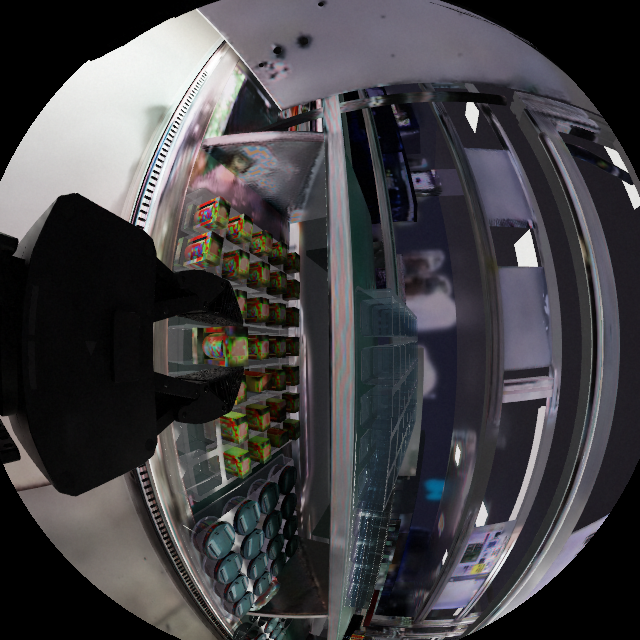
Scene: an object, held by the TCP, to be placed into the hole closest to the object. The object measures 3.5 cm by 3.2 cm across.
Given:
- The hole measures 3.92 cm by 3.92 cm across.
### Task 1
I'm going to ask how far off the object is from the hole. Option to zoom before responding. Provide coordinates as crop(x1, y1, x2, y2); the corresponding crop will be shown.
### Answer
crop(170, 280, 290, 400)
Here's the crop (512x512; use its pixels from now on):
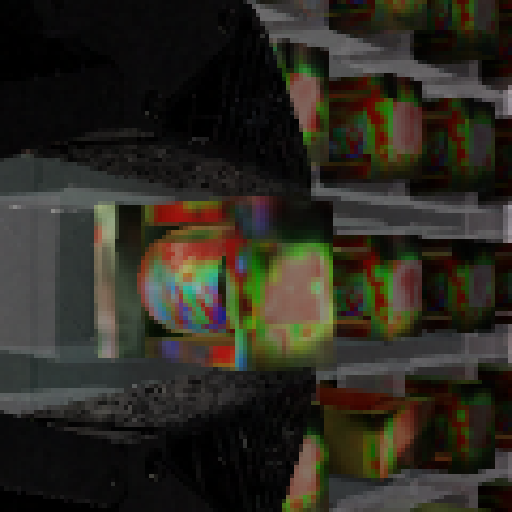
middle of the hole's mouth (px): [123, 277]
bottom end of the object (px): [151, 279]
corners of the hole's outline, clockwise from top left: [60, 185], [183, 199], [181, 359], [57, 366]
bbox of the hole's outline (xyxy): [57, 185, 183, 366]
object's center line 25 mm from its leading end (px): [213, 281]
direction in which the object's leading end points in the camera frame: [-0.86, 0.06, 0.51]
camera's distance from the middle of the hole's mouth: 25.4 cm
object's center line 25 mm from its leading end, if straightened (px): [230, 282]
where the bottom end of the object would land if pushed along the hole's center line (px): [108, 278]
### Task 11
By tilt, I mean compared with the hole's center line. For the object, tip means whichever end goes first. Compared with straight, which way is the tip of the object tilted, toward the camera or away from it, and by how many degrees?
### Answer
Away from the camera, 11°
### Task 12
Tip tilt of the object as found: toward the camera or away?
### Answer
As found, the tip is tilted 11° away from the camera.
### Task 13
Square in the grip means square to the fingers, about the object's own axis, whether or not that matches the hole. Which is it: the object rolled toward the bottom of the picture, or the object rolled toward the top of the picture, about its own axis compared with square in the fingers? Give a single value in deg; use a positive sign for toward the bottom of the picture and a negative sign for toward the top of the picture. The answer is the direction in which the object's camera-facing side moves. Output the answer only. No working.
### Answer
0
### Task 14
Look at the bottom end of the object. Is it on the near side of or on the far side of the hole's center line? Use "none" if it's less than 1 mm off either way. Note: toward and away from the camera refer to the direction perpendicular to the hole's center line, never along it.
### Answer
near side
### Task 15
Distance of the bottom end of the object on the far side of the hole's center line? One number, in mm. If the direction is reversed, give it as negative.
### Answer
-4.8
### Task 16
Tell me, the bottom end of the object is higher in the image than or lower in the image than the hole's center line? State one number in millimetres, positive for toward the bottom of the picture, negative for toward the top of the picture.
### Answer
+0.2
